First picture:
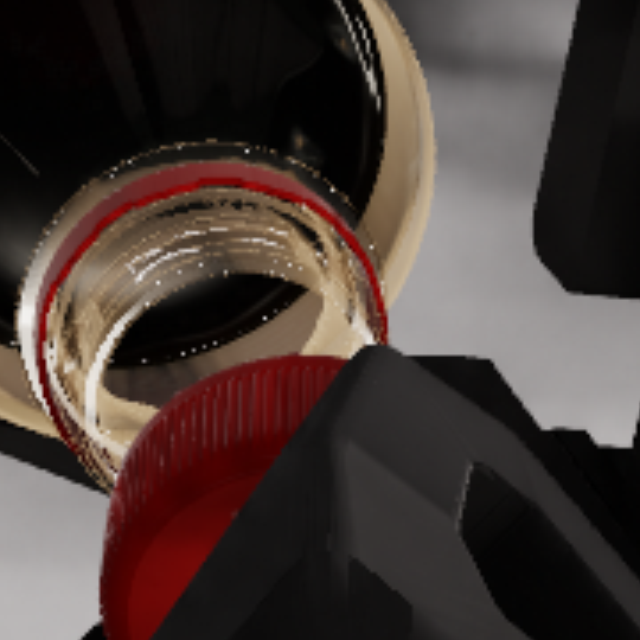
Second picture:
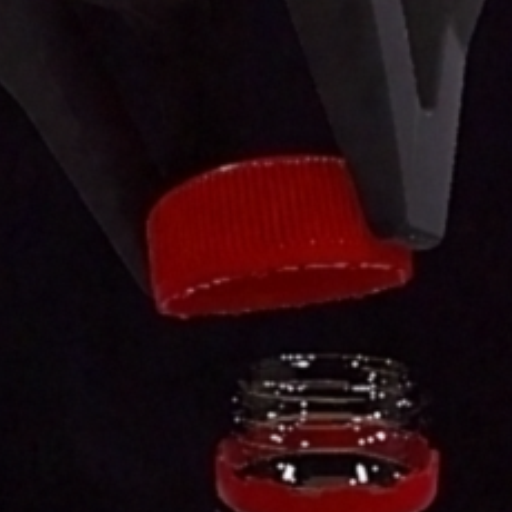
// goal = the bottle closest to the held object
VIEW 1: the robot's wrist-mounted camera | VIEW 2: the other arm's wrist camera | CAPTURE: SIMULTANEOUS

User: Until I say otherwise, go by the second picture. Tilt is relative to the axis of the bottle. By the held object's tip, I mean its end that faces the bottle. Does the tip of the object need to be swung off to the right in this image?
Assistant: No.
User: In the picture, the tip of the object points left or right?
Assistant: right
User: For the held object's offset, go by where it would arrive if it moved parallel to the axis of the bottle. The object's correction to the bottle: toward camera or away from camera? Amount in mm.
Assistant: Away from camera, 4.6 mm.
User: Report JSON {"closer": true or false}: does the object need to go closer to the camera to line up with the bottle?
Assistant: {"closer": false}
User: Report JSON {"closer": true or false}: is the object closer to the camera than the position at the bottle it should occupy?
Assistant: {"closer": true}
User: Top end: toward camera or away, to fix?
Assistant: toward
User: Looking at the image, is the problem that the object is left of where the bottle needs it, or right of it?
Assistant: It's left of it.
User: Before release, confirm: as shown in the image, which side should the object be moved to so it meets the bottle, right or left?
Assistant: Right
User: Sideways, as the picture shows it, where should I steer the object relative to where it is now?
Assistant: Further right
